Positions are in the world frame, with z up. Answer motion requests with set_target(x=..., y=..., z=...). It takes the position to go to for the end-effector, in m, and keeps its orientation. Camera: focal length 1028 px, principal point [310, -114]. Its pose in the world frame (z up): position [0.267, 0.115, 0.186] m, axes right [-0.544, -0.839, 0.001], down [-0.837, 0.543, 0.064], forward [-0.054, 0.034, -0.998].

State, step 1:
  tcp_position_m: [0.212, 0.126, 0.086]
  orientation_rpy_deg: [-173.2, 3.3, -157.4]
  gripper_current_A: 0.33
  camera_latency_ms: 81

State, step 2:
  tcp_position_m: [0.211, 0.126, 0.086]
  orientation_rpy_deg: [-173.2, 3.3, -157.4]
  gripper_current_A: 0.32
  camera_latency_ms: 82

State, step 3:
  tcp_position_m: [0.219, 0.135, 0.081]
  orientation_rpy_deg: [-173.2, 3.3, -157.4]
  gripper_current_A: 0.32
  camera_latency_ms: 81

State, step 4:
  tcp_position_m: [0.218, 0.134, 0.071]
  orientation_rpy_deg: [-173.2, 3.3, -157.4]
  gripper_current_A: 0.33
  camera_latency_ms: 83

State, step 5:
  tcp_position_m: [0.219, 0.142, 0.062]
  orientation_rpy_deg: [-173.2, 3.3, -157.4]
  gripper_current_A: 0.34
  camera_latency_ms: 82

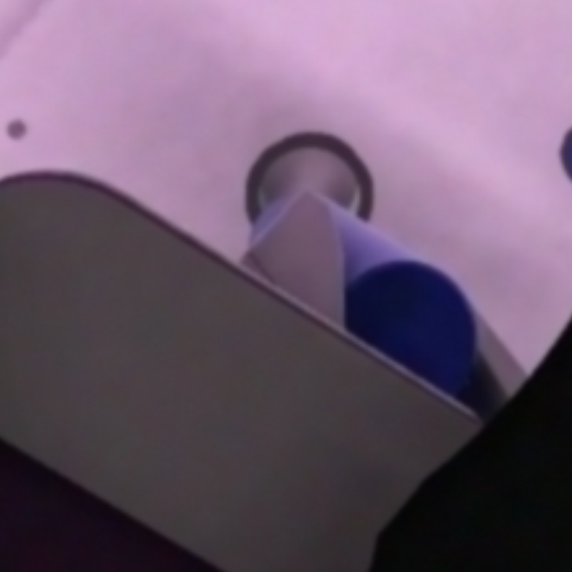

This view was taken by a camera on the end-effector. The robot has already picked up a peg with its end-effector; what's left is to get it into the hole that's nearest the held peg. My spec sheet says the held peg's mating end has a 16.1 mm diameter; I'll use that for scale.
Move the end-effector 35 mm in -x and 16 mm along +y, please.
set_target(x=0.184, y=0.158, z=0.062)

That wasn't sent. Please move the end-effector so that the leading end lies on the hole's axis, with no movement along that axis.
set_target(x=0.217, y=0.142, z=0.062)
